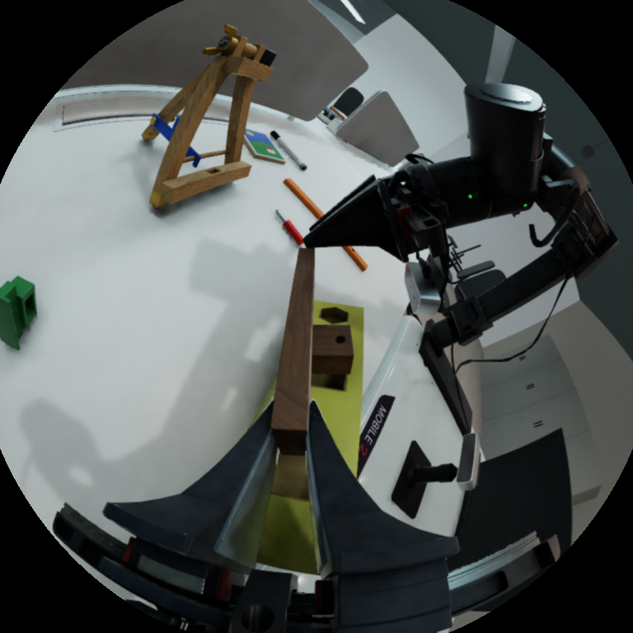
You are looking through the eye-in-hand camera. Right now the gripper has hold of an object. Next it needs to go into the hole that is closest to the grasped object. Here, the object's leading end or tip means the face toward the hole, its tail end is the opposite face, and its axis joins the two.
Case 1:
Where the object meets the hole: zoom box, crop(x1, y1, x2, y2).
crop(240, 280, 410, 450)
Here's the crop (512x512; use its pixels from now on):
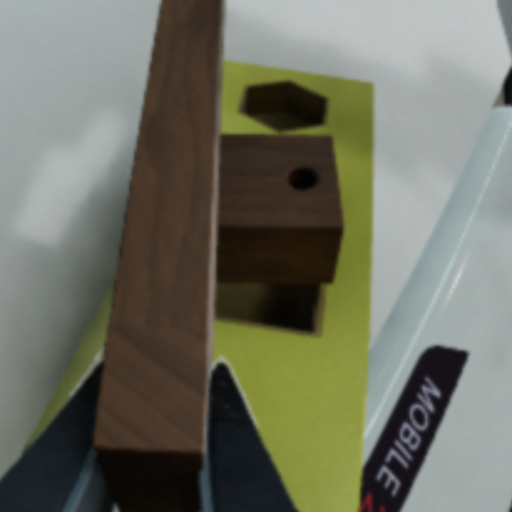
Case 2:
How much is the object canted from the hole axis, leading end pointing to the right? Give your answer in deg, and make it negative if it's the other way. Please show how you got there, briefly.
Leading end at (261,236)
50 mm back along its center line: (271,65)
If it were straight, that would be at (285,48)
The difference has a component of 12.1 px to the left
At about 5.22 px/mm, that's 12.1 / 5.22 = 2.3 mm
Its tail end leans asin(2.3 / 50) = 3° that way, so its leading end points to the right
Answer: 3
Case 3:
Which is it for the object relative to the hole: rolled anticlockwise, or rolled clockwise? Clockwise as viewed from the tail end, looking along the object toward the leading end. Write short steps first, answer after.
Across its leading end, its midline runs from (193,235) to (328,236)
Matched to the hole, that would run from (194,226) to (328,245)
So it's rolled about 9° anticlockwise
Answer: Anticlockwise
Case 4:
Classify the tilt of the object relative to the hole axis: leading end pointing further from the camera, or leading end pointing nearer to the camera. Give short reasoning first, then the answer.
If it were straight, the object would be seen about 47° from end-on
It's seen about 40° from end-on
Its tail end leans 47 - 40 = 7° nearer to the camera, so its leading end points further from the camera
Answer: Further
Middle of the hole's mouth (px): (249,272)
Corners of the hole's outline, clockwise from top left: (192,219), (325,241), (315,332), (164,306)
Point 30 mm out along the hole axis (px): (261,177)
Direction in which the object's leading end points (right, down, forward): [-0.01, 0.76, 0.65]
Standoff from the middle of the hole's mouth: 10.6 mm
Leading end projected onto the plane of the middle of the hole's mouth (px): (256,267)
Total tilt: 8°
